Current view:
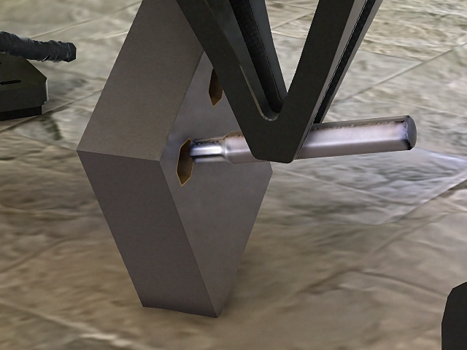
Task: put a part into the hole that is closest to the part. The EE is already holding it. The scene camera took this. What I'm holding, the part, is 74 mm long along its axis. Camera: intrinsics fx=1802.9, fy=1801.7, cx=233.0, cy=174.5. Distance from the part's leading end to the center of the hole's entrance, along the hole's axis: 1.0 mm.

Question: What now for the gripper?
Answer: Tilt the part's rear end 11° down in the image and 5° away from the camera, pivoting on its leading end. Shift the part 3.7 mm down in the image and 3.1 mm towards the camera. Then guide it straight in.
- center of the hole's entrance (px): (185, 161)
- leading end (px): (193, 151)
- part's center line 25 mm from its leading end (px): (264, 145)
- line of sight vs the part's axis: 65°
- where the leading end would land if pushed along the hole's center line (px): (190, 151)
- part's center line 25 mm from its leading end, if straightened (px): (266, 160)
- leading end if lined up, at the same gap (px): (188, 162)
